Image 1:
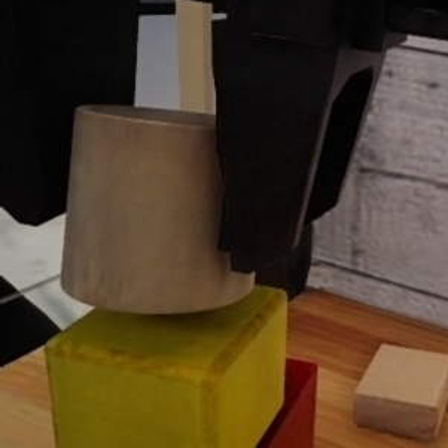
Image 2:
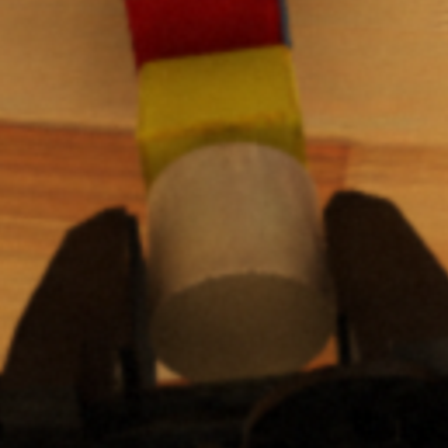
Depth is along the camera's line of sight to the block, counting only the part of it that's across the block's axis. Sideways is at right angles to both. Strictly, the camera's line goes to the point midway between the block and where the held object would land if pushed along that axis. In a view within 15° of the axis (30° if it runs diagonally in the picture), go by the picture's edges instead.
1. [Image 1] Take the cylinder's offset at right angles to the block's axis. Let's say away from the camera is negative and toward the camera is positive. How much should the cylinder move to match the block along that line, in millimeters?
-1.9 mm
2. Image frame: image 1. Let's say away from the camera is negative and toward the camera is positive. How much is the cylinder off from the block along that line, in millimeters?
+1.9 mm
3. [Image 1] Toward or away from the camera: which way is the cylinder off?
Toward the camera
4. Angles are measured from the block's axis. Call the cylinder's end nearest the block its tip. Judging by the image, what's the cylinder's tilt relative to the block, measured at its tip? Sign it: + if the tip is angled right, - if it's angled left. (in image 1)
-8°
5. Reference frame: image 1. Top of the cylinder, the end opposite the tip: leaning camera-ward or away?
Away
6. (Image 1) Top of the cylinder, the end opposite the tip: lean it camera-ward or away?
Camera-ward
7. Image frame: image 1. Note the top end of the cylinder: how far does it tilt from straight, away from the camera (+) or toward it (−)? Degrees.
10°
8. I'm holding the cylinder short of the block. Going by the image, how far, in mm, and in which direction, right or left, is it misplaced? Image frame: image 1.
2.1 mm, left
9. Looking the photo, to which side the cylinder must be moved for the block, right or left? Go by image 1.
Right
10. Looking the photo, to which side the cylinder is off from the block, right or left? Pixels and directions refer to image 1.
Left
